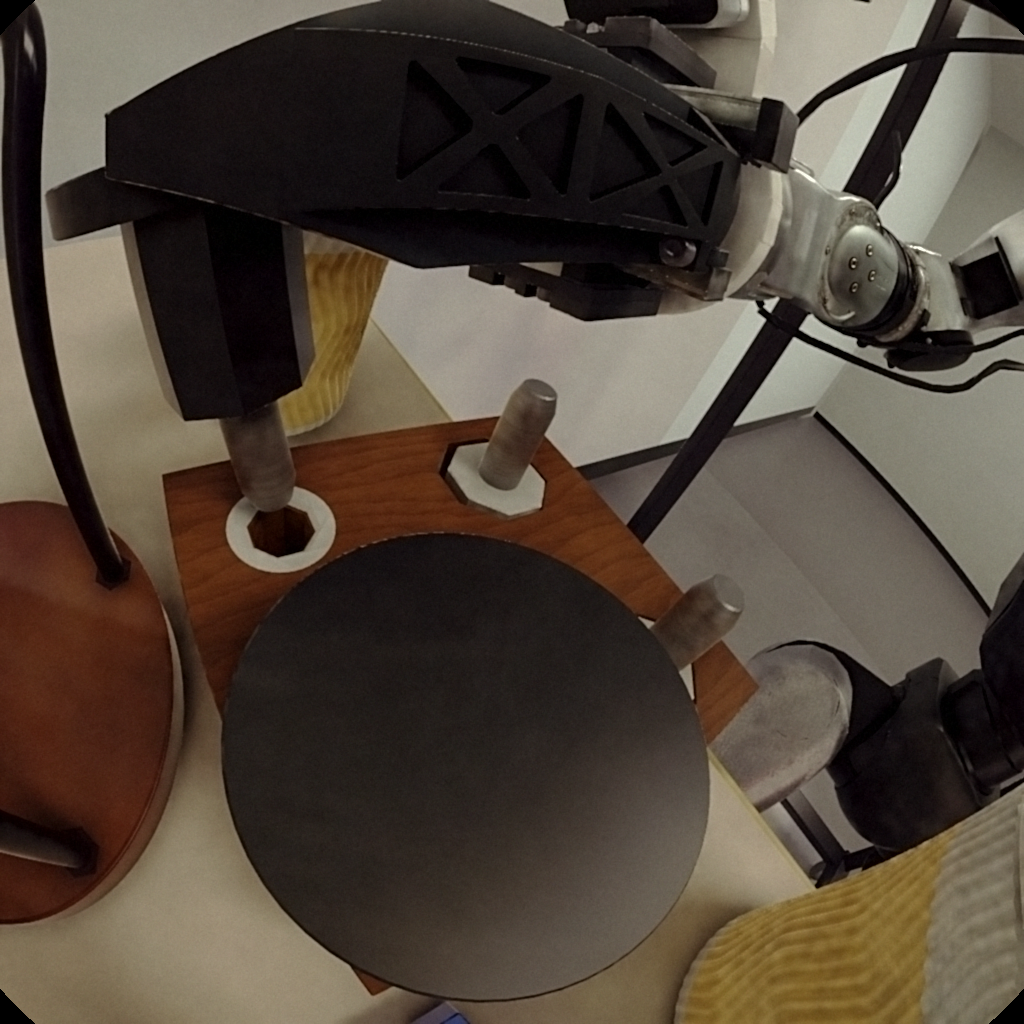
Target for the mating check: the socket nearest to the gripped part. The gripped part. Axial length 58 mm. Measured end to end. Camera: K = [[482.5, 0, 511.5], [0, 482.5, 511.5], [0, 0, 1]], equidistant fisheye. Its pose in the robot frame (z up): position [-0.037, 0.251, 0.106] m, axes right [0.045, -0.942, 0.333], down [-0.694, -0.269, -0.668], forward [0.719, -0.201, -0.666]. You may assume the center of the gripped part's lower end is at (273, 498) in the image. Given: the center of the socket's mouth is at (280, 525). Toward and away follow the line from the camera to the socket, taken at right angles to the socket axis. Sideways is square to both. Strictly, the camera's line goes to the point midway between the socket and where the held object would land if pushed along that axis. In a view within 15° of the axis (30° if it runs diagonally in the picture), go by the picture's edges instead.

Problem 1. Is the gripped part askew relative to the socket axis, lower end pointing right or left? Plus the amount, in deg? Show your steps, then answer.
Lower end at (273, 498)
30 mm back along its center line: (231, 341)
If it were straight, that would be at (277, 345)
The difference has a component of 47.7 px left
At about 6.95 px/mm, that's 47.7 / 6.95 = 6.9 mm
Its upper end leans asin(6.9 / 30) = 13° that way, so its lower end points right
So: Right, 13 degrees

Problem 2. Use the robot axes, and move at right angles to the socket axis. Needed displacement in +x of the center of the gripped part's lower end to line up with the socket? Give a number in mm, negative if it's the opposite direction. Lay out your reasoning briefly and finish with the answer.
Move right ≈ 1.2 mm, along [0.39, -0.92, 0.00]
Move away from the camera ≈ -3.1 mm, along [0.92, 0.39, 0.00]
x: 1.2 × 0.39 + -3.1 × 0.92 = -2.4 mm
So: -2.4

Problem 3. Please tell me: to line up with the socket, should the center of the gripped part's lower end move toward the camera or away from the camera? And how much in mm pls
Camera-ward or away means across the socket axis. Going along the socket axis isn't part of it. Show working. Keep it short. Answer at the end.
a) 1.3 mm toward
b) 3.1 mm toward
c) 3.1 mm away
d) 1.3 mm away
Lower end at (273, 498), socket at (280, 525)
Gap along the axis ≈ 3.9 mm
Pushed straight in, it lands at (274, 512)
Its miss has a component of 13.1 px away from the camera
Scale that way ≈ 4.22 px/mm
Offset = 13.1 / 4.22 = 3.1 mm
So: b

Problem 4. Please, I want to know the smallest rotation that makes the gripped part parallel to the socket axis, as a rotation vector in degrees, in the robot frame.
[14, 1, 0]

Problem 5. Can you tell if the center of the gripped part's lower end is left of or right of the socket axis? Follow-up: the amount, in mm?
Left, 1.2 mm

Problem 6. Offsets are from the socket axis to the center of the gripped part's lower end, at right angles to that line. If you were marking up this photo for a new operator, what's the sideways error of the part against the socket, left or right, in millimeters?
Left, 1.2 mm

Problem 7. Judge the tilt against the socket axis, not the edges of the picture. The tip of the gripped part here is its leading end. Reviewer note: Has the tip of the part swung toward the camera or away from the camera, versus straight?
The tip has swung 5° toward the camera.

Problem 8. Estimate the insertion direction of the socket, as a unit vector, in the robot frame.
[0.00, 0.00, -1.00]

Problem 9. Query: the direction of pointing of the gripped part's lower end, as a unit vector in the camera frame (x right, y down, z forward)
[-0.09, 0.71, 0.70]

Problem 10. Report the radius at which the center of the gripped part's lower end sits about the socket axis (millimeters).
3.3 mm
